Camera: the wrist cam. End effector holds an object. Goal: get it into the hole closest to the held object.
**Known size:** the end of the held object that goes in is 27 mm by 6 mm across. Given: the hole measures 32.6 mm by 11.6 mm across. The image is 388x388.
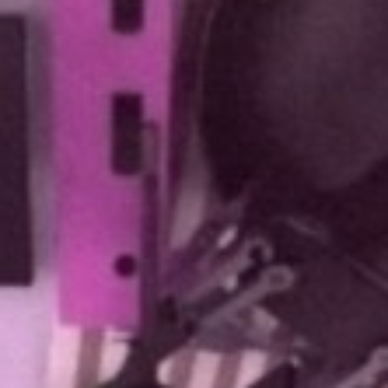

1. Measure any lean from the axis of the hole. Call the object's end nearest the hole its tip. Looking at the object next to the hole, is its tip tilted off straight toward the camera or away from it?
Its tip is tilted off toward the camera.
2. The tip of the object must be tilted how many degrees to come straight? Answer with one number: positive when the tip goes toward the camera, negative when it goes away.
-27°
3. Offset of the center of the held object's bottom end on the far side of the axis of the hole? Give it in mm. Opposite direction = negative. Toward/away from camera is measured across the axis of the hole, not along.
-2.2
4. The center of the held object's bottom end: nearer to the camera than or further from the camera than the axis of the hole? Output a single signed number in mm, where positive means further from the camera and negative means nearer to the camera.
-2.2
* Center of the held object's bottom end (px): (150, 147)
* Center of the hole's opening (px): (126, 134)
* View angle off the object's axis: 46°
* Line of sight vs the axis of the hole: 18°
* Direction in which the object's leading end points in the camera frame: [0.03, -0.80, 0.60]
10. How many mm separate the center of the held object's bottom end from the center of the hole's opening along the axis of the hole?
Hard to tell from this far: probably 0 to 29 mm. A closer look would help.
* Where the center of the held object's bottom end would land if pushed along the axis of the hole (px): (150, 130)
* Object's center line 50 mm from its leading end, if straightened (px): (150, 201)
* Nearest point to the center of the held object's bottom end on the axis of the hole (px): (125, 152)
